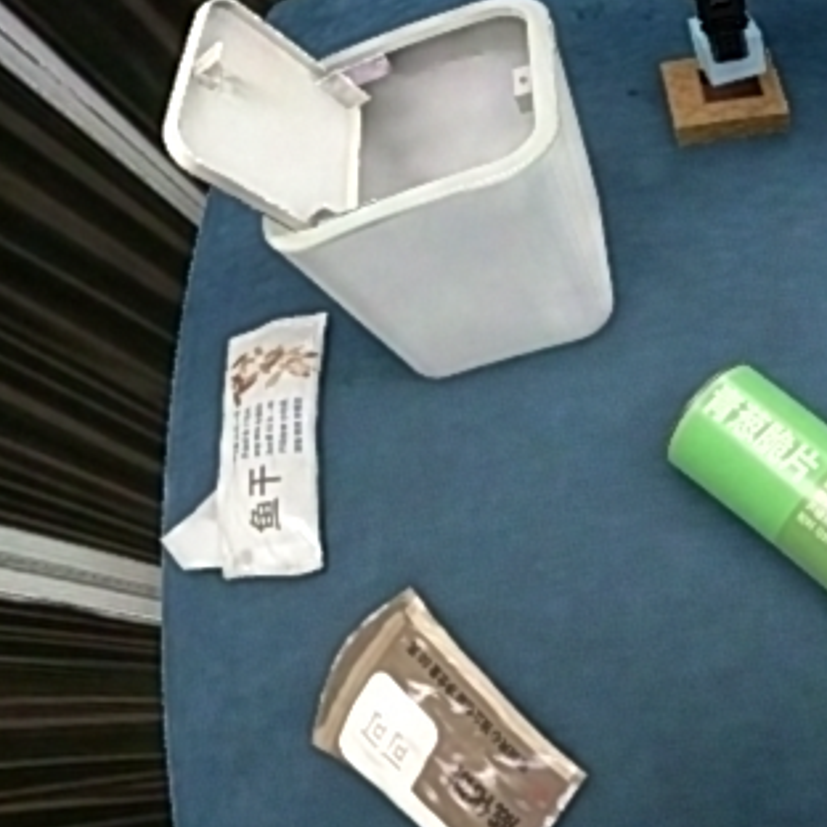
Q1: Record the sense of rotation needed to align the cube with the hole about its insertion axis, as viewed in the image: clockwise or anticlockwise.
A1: clockwise
